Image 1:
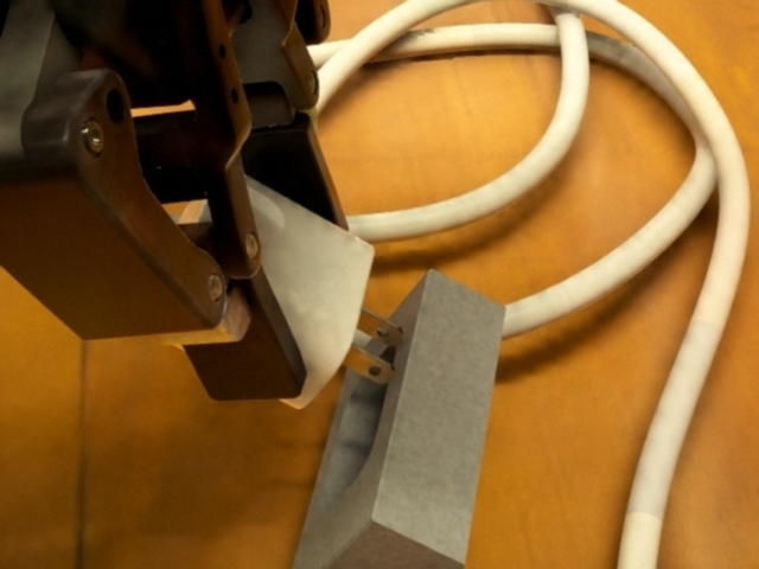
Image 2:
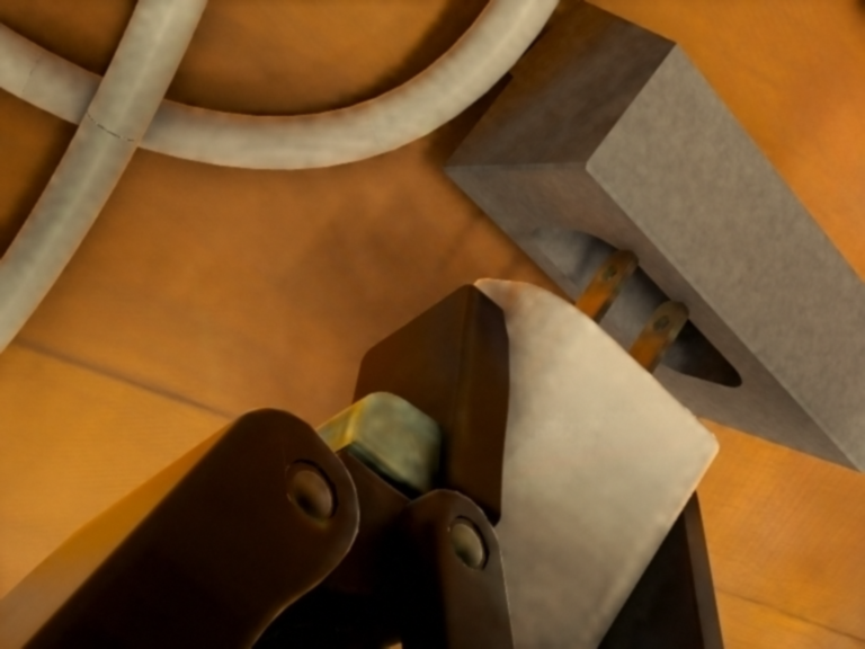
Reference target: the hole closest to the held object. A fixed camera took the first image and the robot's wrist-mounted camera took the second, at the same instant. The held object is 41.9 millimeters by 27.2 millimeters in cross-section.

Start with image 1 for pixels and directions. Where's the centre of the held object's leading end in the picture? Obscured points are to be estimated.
(395, 358)

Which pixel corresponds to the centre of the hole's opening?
(358, 426)

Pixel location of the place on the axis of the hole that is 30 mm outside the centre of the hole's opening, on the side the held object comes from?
(245, 370)

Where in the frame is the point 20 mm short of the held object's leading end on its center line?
(322, 318)

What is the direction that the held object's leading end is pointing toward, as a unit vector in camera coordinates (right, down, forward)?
[0.85, 0.47, 0.25]

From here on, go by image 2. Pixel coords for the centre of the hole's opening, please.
(635, 308)

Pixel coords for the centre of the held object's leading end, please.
(653, 278)

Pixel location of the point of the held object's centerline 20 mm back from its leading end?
(583, 385)

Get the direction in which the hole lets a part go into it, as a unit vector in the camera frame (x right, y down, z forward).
[0.60, -0.78, 0.16]

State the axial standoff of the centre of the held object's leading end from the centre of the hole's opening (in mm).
0

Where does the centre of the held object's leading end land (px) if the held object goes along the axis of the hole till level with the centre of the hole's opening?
(654, 277)

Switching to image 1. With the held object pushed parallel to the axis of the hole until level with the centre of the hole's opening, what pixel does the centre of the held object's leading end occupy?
(396, 358)

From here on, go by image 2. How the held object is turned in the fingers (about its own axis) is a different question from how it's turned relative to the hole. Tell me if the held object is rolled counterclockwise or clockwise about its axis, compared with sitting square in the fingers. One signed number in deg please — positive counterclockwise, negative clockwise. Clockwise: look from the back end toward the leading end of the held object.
+1.6

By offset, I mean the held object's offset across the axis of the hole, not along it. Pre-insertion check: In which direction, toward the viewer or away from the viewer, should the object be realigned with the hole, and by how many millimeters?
Away from the viewer, 19 mm

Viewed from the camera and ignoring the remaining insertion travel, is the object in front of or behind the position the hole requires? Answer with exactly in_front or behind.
in_front

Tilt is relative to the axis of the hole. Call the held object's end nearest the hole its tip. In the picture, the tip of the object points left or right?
left

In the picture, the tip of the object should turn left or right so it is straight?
right

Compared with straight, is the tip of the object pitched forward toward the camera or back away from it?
The tip is pitched back away from the camera.

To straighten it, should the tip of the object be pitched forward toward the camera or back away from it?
The tip should be pitched forward toward the camera.
